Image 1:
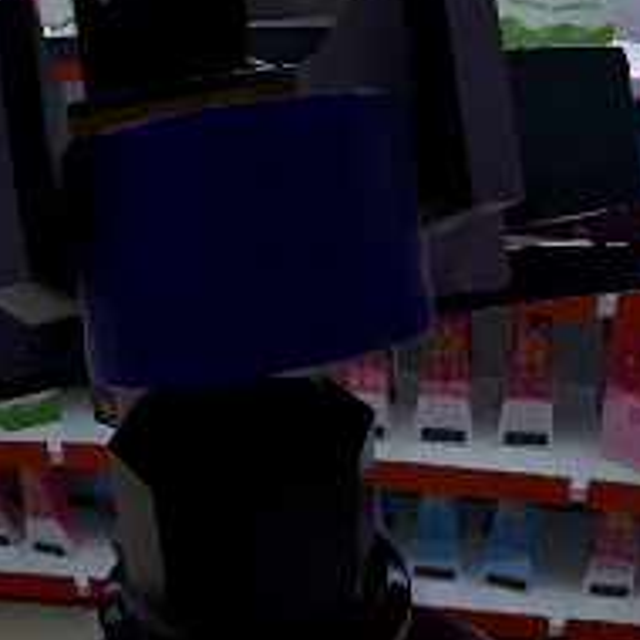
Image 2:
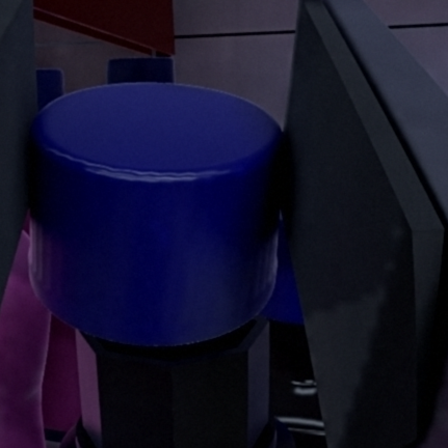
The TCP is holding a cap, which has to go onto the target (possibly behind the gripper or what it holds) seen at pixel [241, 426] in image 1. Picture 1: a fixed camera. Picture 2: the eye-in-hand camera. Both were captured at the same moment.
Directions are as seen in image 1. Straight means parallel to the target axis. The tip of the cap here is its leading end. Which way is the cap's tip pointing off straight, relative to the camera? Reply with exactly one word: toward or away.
toward

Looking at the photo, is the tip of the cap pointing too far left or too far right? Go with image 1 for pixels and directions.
It's pointing too far right.

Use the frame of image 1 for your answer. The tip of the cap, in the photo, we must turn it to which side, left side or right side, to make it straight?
left

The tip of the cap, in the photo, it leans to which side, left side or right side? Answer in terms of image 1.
right

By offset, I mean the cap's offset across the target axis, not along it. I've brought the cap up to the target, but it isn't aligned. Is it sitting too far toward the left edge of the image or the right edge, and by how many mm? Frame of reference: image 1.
The right edge, 2.0 mm

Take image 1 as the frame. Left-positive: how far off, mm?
-2.0 mm

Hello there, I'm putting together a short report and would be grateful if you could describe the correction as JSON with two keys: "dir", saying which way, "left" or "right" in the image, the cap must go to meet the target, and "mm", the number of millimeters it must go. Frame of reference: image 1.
{"dir": "left", "mm": 2.0}

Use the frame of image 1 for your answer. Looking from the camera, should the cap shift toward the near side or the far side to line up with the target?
Near side

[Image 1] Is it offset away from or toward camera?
Away

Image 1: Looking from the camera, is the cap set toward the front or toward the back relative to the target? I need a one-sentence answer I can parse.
It is set toward the back.
